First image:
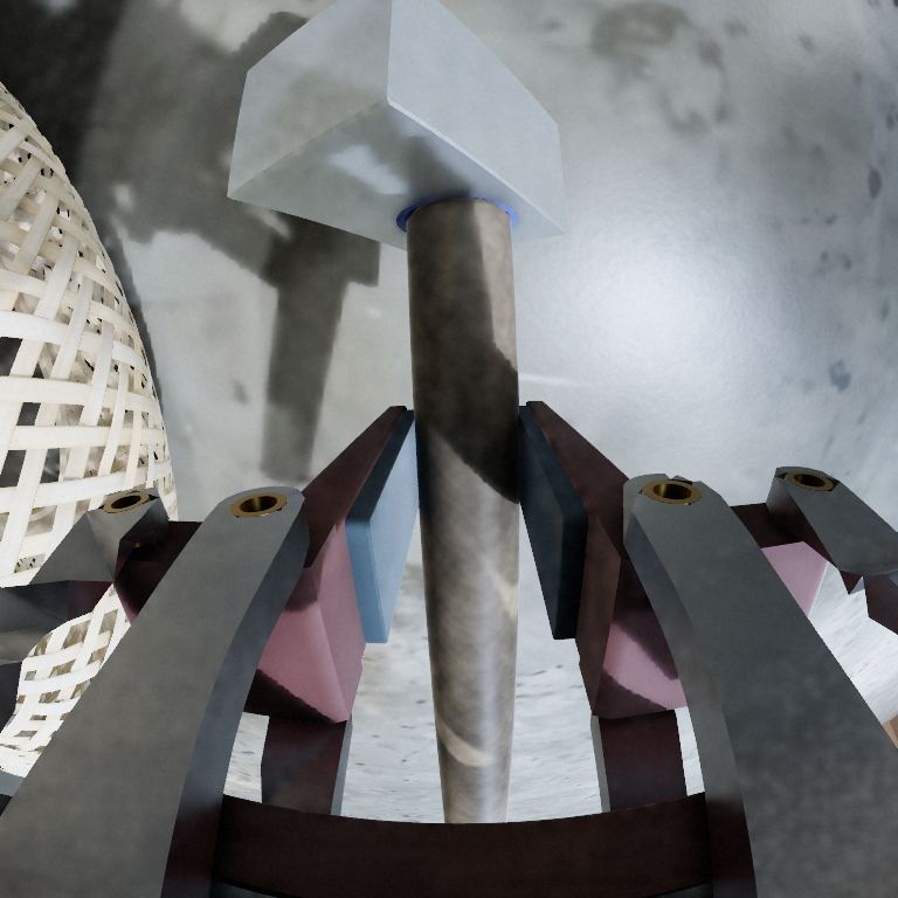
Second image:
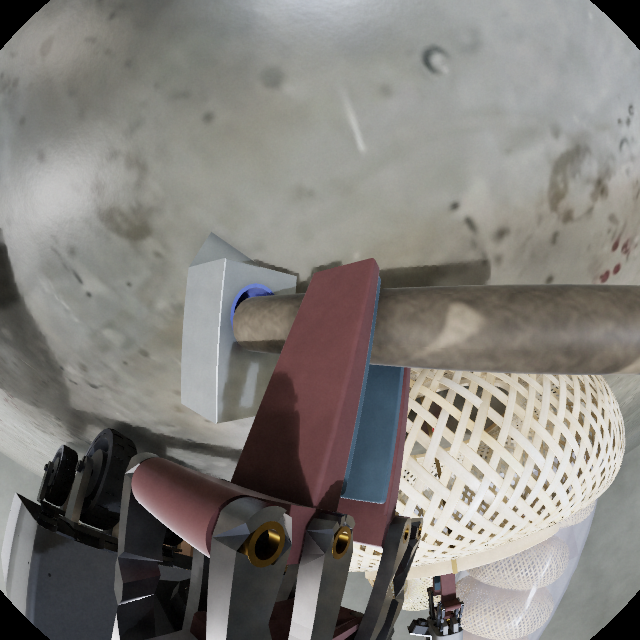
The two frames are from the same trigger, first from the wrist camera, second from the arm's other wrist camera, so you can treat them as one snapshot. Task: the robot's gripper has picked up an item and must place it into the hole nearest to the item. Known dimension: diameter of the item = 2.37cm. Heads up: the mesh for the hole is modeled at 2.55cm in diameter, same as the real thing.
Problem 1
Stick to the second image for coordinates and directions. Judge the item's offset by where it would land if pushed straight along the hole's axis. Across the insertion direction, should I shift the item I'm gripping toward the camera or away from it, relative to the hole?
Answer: I should shift it away from the camera.

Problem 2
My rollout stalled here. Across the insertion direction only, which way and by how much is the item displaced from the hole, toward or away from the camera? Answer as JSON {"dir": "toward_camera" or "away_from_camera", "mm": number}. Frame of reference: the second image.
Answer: {"dir": "toward_camera", "mm": 3.0}

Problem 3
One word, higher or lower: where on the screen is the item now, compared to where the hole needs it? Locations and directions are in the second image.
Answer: lower

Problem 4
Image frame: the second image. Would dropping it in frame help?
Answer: No
